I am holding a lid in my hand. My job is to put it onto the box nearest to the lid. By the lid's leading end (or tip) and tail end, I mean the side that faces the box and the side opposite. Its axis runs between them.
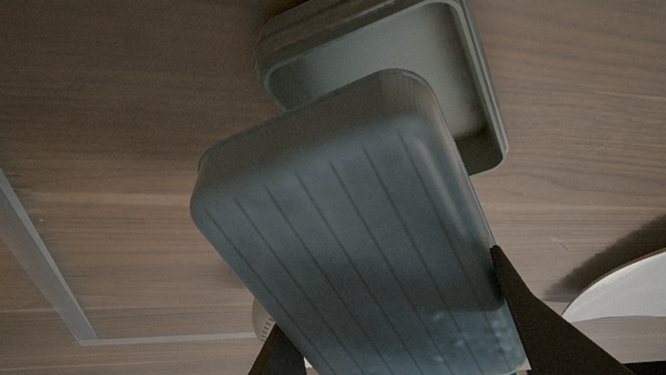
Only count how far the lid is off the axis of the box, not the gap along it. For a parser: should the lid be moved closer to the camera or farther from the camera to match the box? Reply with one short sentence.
It should be moved farther from the camera.
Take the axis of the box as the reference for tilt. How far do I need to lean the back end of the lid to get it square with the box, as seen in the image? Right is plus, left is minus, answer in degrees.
4°
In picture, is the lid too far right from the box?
No
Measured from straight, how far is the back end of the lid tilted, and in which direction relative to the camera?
24°, toward the camera
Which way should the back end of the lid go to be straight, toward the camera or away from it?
Away from the camera, by 24°.
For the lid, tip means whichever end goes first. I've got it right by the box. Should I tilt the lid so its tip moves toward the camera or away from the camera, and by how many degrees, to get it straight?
Tip toward the camera, 24°
